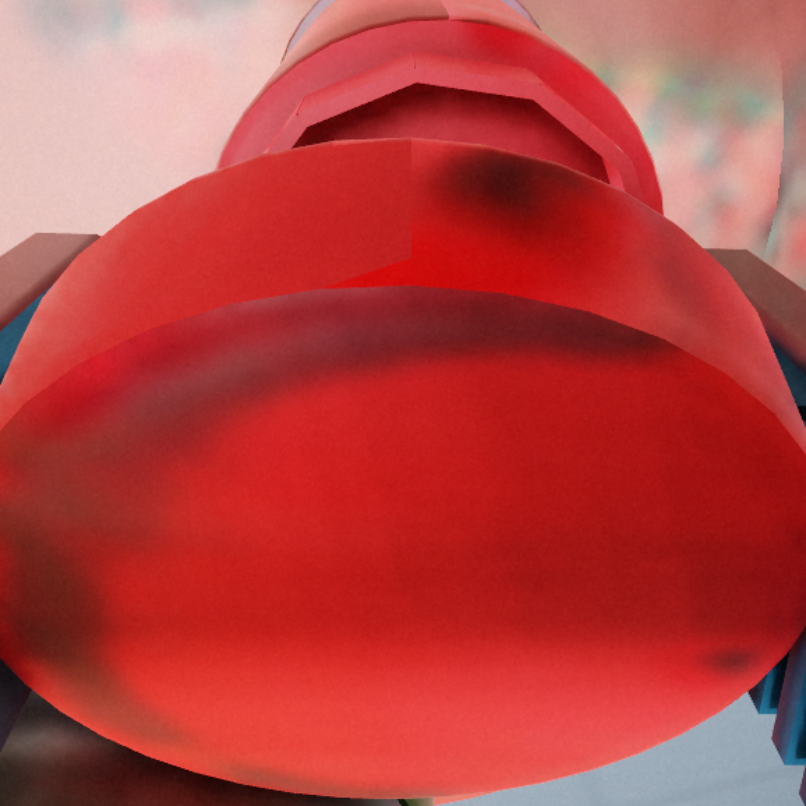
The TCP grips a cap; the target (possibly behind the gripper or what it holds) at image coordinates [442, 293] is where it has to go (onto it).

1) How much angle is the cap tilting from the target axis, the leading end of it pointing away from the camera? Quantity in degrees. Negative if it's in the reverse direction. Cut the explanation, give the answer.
-15
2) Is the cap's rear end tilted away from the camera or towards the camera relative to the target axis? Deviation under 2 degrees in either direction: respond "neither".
Away
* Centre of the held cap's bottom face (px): x=401, y=457
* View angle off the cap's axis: 48 degrees
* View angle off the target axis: 23 degrees
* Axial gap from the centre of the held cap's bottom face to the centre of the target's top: 27.0 mm
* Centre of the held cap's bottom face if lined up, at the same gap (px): x=462, y=453
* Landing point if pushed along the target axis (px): x=399, y=296
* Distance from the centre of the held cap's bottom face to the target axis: 4.0 mm
